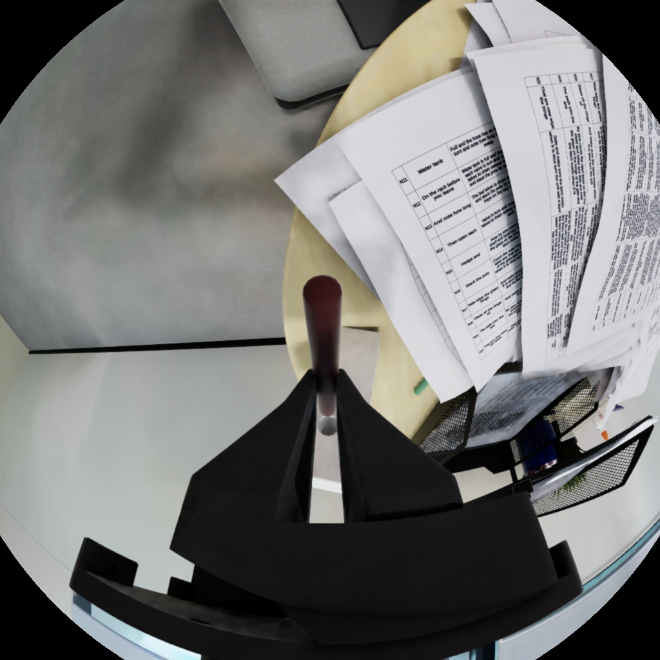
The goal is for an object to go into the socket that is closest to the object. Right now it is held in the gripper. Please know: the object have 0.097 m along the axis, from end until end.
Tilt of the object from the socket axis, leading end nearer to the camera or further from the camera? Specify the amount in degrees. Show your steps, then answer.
If it were straight, the object would be seen about 27° from end-on
It's seen about 18° from end-on
Its back end leans 27 - 18 = 9° nearer to the camera, so its leading end points further from the camera
=> 9 deg further
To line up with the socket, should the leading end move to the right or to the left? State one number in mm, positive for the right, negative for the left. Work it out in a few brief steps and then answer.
Leading end at (327, 407), socket at (328, 425)
Gap along the axis ≈ 15.5 mm
Pushed straight in, it lands at (328, 418)
Its miss has a component of 0.9 px to the right
Scale that way ≈ 1.63 px/mm
Offset = 0.9 / 1.63 = 0.6 mm
=> -0.6
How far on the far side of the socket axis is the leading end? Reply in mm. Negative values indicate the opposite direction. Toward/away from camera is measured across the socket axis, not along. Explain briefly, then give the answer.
Leading end at (327, 407), socket at (328, 425)
Gap along the axis ≈ 15.5 mm
Pushed straight in, it lands at (328, 418)
Its miss has a component of 6.2 px further from the camera
Scale that way ≈ 1.46 px/mm
Offset = 6.2 / 1.46 = 4.2 mm
=> 4.2
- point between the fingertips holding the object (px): (326, 379)
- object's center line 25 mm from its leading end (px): (326, 391)
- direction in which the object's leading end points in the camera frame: [0.01, 0.57, 0.82]
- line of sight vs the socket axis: 24 deg
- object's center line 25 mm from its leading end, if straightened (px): (325, 384)
